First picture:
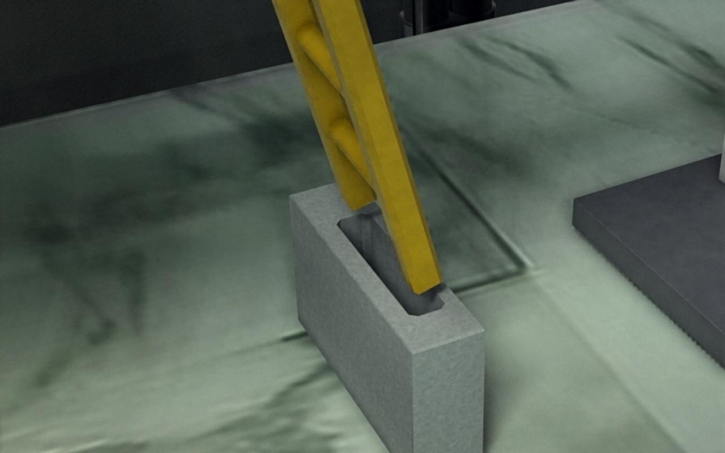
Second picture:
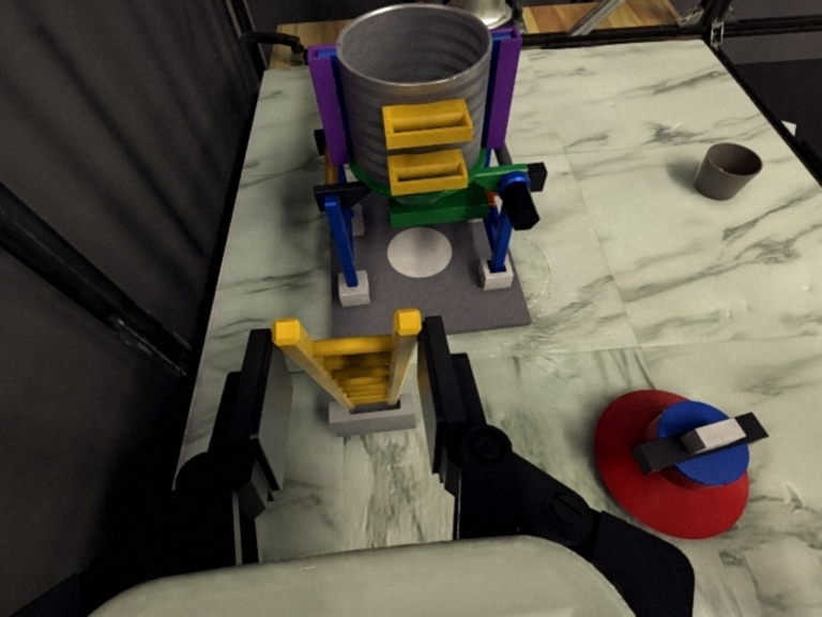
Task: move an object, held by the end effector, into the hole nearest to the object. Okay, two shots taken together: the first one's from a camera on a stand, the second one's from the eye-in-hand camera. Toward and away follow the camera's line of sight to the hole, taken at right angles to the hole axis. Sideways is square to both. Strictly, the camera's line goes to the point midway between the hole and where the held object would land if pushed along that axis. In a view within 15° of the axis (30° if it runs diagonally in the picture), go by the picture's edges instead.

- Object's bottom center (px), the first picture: [391, 239]
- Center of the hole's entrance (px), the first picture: [388, 262]
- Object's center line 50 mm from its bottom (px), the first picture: [342, 89]
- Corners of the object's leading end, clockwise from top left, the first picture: [341, 199], [367, 185], [446, 284], [418, 299]
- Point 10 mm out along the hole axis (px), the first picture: [387, 229]
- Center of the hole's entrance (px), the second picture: [374, 406]
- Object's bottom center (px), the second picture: [370, 402]
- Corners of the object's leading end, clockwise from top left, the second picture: [345, 400], [395, 395], [396, 404], [345, 409]
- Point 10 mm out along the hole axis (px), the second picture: [373, 402]
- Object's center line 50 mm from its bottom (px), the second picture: [369, 396]
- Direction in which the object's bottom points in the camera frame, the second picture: [-0.06, 0.30, 0.95]
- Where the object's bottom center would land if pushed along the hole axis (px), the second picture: [371, 404]
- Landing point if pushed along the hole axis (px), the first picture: [392, 254]
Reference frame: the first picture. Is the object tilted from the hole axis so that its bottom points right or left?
Right
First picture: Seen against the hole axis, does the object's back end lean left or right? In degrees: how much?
Left, 12°
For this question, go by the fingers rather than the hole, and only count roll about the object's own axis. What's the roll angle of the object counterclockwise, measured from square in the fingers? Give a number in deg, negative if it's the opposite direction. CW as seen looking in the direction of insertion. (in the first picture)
0
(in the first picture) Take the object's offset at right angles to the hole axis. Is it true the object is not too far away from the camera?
No
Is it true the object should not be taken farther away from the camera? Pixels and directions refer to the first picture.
Yes
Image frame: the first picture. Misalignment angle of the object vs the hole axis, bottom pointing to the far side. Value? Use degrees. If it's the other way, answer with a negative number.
10
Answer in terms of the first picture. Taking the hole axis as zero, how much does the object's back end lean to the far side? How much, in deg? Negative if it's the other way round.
-10
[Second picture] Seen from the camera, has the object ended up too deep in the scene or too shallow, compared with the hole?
Too deep
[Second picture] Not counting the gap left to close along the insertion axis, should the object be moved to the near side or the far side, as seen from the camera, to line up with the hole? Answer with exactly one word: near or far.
near
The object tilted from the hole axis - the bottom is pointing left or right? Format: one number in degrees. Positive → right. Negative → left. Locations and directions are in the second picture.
0
